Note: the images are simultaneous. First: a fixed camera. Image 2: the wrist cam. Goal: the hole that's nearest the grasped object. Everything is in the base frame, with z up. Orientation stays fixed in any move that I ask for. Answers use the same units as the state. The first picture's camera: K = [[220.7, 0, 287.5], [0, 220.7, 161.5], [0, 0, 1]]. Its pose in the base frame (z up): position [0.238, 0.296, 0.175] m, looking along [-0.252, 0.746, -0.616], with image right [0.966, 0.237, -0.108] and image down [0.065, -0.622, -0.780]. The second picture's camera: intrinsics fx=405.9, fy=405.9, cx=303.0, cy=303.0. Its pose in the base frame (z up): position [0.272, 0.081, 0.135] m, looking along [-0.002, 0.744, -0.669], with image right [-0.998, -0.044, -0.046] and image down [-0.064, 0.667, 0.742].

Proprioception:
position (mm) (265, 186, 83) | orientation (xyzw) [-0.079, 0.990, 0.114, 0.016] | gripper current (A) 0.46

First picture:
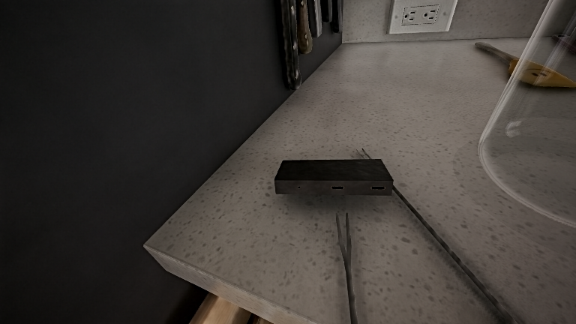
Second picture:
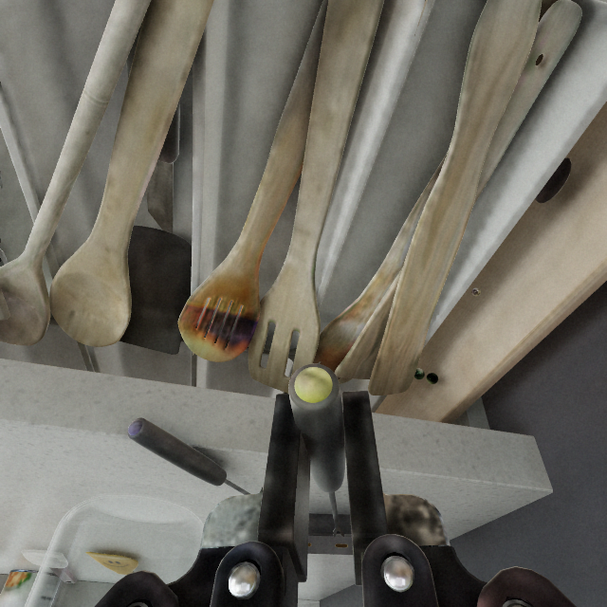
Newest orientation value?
[-0.079, 0.990, 0.114, 0.016]
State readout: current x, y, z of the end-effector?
(265, 186, 83)
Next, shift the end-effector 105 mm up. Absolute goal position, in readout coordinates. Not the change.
(265, 186, 188)
